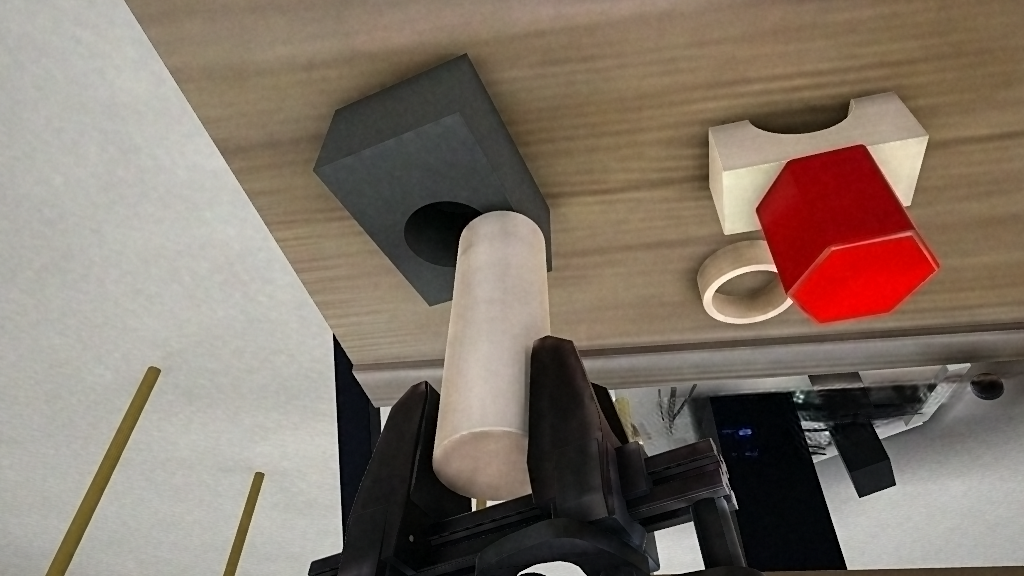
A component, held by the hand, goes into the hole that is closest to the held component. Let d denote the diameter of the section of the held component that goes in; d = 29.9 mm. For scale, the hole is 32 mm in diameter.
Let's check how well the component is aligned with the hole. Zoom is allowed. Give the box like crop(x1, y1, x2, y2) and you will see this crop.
crop(150, 46, 680, 576)
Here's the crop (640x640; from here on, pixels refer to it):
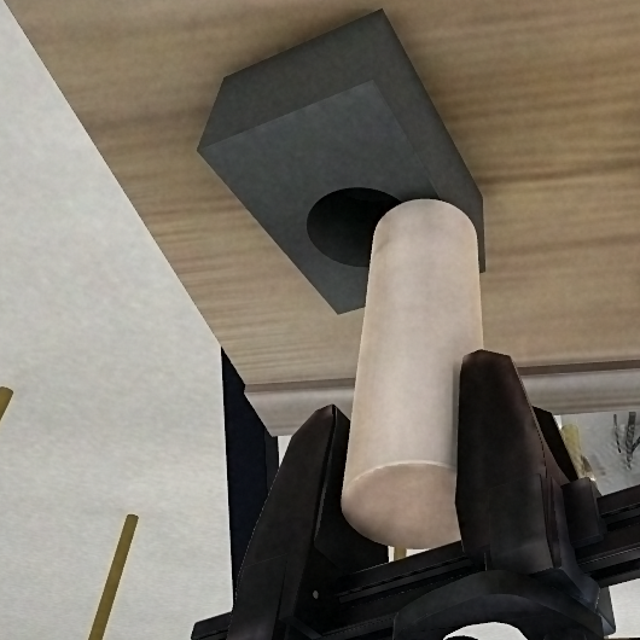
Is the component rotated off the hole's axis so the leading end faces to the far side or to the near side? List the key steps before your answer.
If it were straight, the component would be seen about 45° from end-on
It's seen about 36° from end-on
Its tail end leans 45 - 36 = 9° to the near side, so its leading end points to the far side
So: far side
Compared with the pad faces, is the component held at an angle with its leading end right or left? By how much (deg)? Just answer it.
right, 1°
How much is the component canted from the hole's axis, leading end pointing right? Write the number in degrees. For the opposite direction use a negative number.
1
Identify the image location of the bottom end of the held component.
(425, 240)
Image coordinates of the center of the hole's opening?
(361, 229)
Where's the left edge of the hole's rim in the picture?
(306, 225)
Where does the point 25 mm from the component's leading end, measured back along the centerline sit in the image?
(422, 297)
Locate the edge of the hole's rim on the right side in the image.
(417, 234)
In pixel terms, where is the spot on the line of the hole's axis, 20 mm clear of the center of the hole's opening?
(355, 280)
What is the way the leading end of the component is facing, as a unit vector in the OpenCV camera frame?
[0.02, -0.64, 0.77]
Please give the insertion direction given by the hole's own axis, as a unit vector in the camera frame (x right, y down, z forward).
[0.01, -0.75, 0.66]
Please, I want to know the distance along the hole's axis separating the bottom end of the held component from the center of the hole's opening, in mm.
3.3 mm
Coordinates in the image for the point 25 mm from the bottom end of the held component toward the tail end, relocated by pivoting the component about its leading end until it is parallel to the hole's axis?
(422, 307)
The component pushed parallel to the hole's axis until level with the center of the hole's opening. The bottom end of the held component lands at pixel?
(425, 232)
